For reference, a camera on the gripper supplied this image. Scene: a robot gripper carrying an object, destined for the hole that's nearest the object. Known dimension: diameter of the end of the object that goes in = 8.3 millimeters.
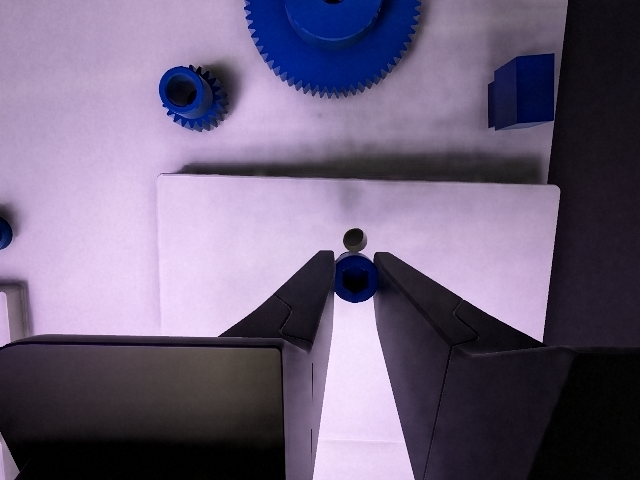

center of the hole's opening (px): (355, 240)
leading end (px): (349, 263)
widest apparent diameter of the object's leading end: 25 px
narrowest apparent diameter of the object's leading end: 24 px
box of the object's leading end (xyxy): [336, 251, 361, 275]
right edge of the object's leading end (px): (361, 263)
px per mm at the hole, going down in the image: 2.6
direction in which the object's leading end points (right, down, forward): [0.02, -0.09, 1.00]
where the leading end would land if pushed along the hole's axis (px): (346, 254)
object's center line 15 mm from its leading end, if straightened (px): (352, 273)
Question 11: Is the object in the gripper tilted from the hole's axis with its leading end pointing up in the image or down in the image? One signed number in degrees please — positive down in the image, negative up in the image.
3
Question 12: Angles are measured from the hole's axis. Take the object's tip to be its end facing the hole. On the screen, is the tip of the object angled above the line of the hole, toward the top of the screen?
No
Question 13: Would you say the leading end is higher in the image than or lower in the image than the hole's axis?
lower
